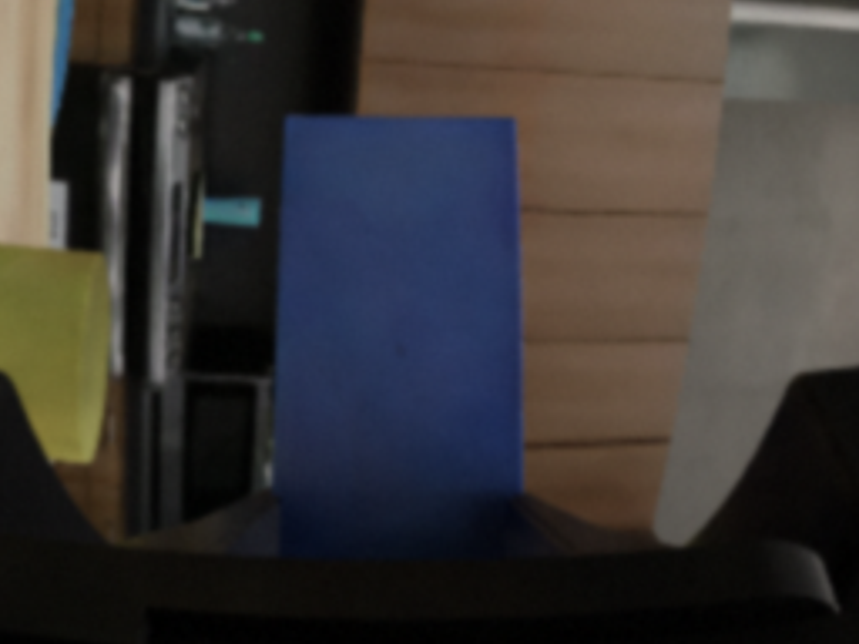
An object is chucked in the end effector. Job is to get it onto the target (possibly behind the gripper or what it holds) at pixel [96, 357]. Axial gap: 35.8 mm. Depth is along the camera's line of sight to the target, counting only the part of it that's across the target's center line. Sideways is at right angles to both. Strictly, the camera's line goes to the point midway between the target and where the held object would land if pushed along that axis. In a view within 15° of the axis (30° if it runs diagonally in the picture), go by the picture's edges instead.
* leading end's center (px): [296, 369]
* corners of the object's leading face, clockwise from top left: [281, 110], [316, 210], [308, 547], [266, 611]
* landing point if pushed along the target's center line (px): [100, 357]
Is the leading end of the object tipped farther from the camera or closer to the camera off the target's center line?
farther
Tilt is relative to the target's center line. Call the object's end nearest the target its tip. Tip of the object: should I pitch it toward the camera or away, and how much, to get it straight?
Toward, 8°
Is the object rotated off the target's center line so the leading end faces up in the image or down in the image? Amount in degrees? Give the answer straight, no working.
1 degree down
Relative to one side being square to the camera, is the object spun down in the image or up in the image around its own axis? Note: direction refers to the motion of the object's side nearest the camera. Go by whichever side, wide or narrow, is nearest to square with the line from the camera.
up
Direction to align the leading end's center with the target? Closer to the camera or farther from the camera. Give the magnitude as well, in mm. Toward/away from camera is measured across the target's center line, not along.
Unclear from this view: probably between 11 mm closer and 8 mm farther. I'd look again from closer, or from another side.
